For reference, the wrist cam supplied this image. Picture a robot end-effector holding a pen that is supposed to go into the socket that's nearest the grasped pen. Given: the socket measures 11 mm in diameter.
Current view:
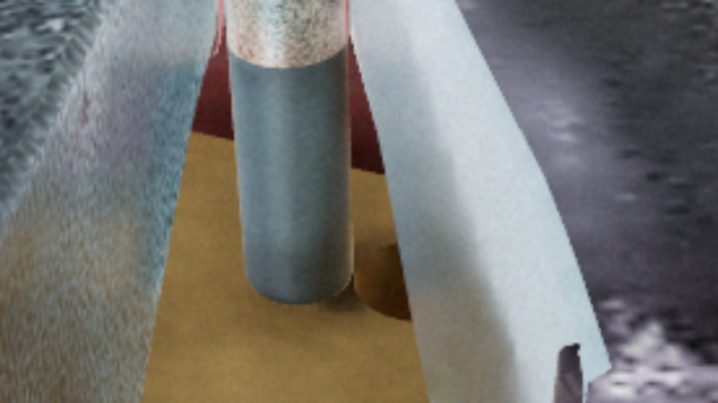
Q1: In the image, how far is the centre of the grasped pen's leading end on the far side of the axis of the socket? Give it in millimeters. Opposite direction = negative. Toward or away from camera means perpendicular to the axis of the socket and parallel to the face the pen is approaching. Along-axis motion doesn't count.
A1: -2

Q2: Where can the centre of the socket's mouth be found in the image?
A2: (422, 279)

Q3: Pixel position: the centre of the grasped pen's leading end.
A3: (299, 277)

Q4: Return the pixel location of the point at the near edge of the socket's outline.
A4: (426, 321)

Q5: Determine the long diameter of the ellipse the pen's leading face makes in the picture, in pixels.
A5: 108

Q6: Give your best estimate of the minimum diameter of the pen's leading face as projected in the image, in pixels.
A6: 65

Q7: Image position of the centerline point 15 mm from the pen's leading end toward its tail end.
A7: (291, 119)

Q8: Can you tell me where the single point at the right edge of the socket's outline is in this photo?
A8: (491, 276)

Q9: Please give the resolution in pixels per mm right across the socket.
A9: 12.5

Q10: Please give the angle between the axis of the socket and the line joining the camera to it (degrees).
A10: 53

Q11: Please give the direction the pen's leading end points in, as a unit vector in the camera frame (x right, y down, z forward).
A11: [0.09, 0.88, 0.47]

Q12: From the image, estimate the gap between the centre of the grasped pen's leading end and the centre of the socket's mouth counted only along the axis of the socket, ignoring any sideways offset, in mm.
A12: 2

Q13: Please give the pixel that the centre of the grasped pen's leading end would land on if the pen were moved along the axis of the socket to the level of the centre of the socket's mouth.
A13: (300, 298)

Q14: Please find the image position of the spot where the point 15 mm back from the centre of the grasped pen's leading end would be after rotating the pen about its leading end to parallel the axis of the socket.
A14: (286, 119)
